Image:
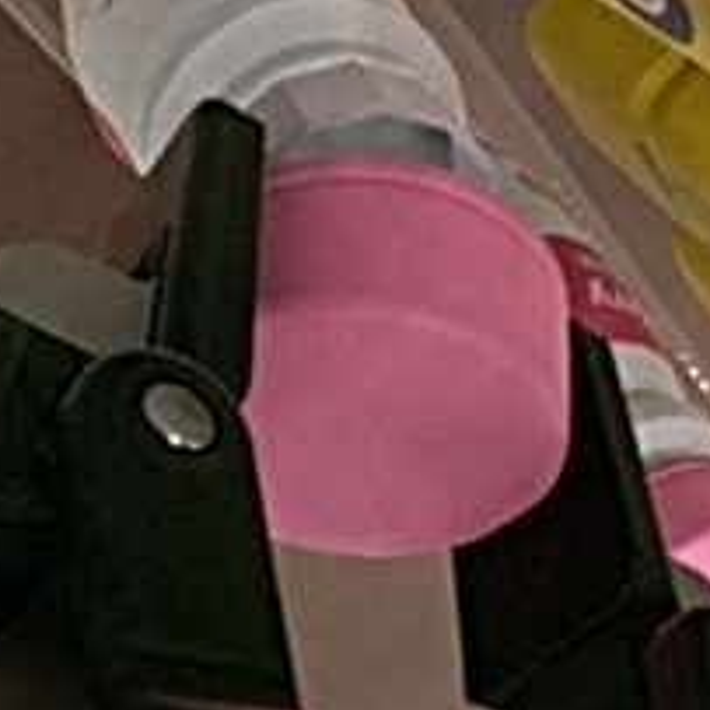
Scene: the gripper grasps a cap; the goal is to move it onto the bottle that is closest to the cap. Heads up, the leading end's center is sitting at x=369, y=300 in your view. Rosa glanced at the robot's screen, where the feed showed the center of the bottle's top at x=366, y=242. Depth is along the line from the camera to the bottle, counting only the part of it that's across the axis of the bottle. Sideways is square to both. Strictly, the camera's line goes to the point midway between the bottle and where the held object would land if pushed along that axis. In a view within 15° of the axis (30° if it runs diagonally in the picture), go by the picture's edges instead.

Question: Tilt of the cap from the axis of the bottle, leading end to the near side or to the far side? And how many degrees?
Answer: Near side, 3°
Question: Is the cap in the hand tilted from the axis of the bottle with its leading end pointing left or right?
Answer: Right
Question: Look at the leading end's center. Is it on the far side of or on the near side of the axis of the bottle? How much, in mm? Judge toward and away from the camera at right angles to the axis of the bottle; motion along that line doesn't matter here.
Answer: Near side, 2 mm
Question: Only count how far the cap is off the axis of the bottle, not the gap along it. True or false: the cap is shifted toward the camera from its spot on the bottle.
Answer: True
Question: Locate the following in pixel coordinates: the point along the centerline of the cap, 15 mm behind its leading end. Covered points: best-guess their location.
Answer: x=355, y=417
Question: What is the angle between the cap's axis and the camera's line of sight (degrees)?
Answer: 47°
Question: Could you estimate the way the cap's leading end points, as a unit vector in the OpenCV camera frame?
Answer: [0.11, -0.60, 0.79]
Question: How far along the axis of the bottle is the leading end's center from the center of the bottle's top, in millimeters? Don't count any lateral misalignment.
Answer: 11 mm
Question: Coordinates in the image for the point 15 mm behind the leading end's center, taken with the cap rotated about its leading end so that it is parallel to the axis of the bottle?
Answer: x=419, y=386
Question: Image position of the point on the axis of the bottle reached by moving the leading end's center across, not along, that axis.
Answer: x=399, y=297
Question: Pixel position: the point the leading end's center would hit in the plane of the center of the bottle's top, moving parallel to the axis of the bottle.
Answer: x=338, y=245
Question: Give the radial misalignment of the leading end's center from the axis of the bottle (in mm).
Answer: 3 mm
